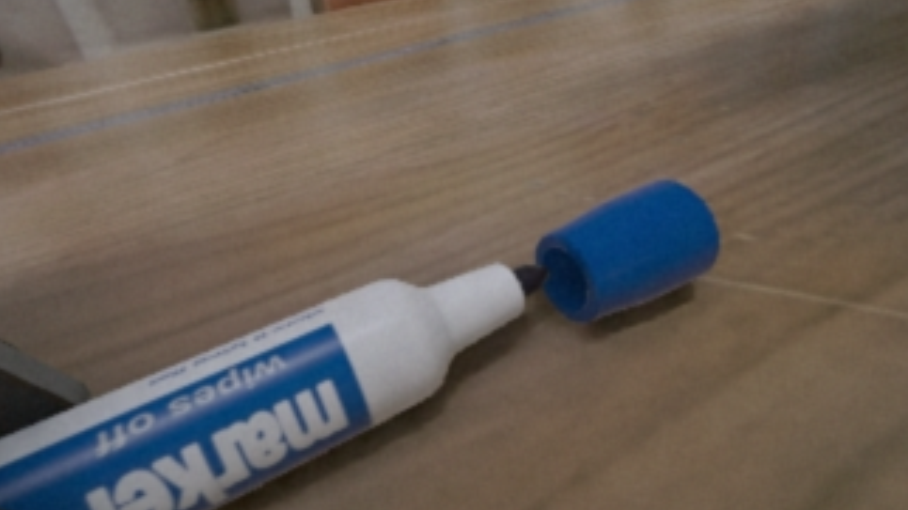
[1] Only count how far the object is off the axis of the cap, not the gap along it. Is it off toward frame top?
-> Yes
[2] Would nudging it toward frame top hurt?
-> Yes
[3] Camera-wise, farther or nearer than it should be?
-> Farther
